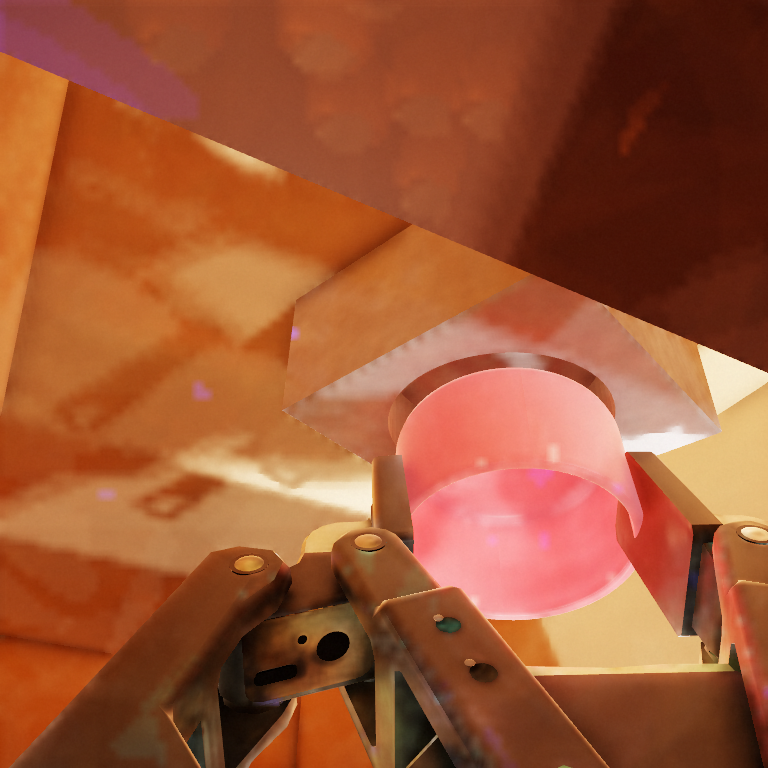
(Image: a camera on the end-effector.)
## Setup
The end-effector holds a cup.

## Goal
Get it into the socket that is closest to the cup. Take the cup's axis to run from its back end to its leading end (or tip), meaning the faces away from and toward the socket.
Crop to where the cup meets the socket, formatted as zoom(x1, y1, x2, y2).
zoom(320, 270, 750, 700)
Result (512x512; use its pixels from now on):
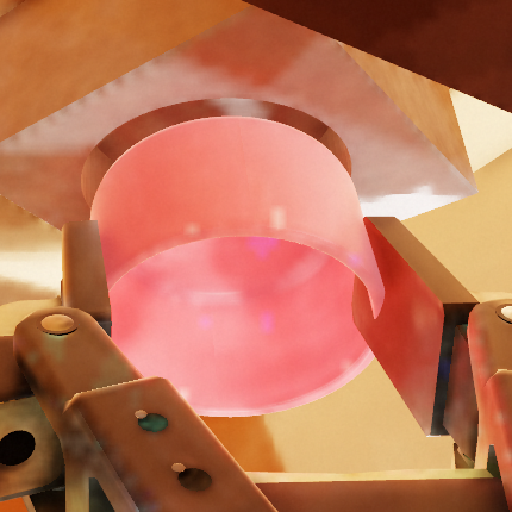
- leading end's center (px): (220, 208)
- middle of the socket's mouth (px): (214, 183)
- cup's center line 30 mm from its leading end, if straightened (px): (232, 347)
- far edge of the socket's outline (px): (220, 250)
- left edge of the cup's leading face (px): (97, 218)
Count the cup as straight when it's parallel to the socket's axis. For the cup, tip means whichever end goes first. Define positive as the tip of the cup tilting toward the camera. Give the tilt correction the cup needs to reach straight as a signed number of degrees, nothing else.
12
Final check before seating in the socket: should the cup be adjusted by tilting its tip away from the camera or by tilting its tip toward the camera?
It should be adjusted by tilting its tip 12° toward the camera.
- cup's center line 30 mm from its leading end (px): (233, 328)
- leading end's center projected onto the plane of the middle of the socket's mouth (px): (218, 182)
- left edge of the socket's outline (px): (82, 193)
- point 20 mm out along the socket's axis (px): (221, 268)
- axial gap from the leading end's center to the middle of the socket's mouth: 7 mm
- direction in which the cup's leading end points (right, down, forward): [0.04, -0.65, 0.76]
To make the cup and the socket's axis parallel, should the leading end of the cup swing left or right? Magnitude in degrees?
right, 1°
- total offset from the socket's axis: 1 mm
